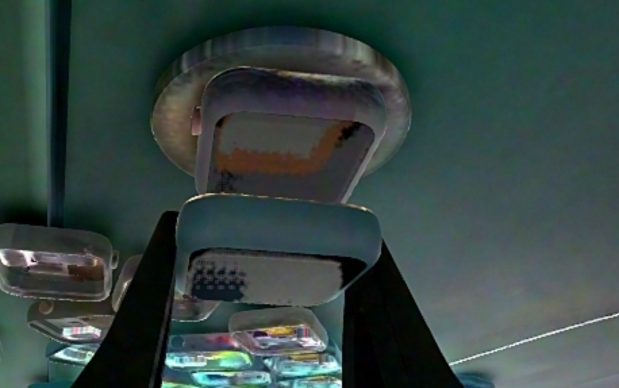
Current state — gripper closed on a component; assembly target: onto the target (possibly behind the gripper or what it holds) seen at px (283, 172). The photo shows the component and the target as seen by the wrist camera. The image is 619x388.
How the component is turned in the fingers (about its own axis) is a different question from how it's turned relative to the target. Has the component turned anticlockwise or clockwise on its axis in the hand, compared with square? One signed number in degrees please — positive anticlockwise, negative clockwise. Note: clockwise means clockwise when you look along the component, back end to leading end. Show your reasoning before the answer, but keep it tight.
Across its leading end, its midline runs from [177, 230] to [356, 244]
Square in the fingers, that would run from [177, 231] to [356, 244]
So it's rolled about 1° clockwise
Final answer: -1
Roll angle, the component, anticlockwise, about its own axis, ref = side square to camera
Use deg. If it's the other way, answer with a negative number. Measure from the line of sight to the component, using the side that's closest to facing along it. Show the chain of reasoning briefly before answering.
Across its leading end, its midline runs from [177, 230] to [356, 244]
Square to the camera, that would run from [178, 235] to [359, 240]
So it's rolled about 9° clockwise
Final answer: -9
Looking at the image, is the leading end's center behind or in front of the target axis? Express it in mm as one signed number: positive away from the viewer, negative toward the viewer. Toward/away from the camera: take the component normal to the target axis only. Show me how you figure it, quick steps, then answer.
Leading end at [268, 237], target at [283, 172]
Gap along the axis ≈ 15.3 mm
Pushed straight on, it lands at [268, 172]
Its miss has a component of 0.5 px away from the viewer
Scale that way ≈ 2.44 px/mm
Offset = 0.5 / 2.44 = 0.2 mm
Final answer: 0.2
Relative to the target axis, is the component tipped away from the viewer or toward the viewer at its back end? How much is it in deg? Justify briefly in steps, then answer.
If it were straight, the component would be seen about 65° from end-on
It's seen about 71° from end-on
Its back end leans 71 - 65 = 6° away from the viewer, so its leading end points toward the viewer
Final answer: 6° away
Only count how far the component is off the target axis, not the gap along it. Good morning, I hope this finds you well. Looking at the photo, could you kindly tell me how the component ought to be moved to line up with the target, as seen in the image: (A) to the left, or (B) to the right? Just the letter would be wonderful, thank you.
B
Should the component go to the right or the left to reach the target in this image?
The right
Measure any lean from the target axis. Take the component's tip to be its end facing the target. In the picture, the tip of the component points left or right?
right
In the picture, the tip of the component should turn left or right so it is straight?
left
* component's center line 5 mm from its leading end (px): [268, 261]
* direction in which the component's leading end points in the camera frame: [0.02, -0.93, 0.36]
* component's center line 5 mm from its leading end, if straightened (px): [269, 260]
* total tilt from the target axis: 6°
